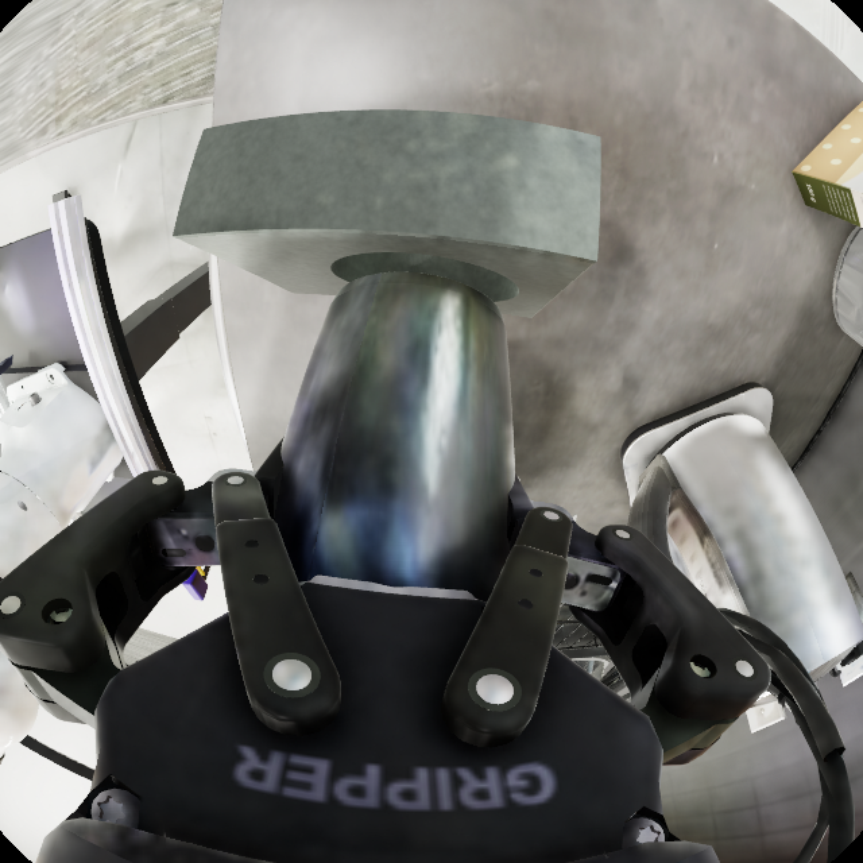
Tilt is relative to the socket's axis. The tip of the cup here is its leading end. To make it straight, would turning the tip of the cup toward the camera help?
Yes
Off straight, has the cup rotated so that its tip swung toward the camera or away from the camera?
Away from the camera
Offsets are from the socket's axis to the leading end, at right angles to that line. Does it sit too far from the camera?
No.
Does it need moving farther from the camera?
Yes.
